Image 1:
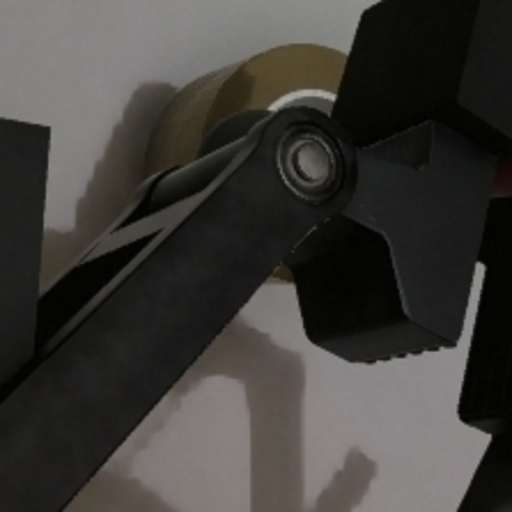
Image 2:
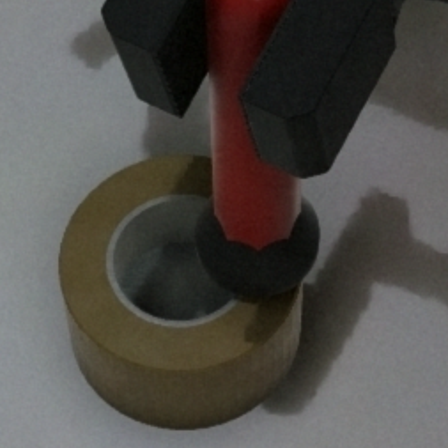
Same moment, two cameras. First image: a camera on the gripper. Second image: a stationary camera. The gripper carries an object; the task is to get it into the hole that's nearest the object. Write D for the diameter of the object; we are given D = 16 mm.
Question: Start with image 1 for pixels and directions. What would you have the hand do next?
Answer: Shift the object 10.1 mm farther from the camera. Then slide it straight in.
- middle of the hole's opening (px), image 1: [316, 162]
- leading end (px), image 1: [253, 175]
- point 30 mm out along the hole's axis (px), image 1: [450, 136]
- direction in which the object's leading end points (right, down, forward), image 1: [-0.60, 0.11, 0.79]
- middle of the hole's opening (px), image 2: [180, 259]
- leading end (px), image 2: [257, 243]
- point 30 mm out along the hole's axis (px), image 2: [172, 143]
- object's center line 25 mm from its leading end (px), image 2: [257, 143]
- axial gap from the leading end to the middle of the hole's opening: 1.6 mm
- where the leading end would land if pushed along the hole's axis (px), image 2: [257, 248]
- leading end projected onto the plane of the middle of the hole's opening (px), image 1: [247, 176]
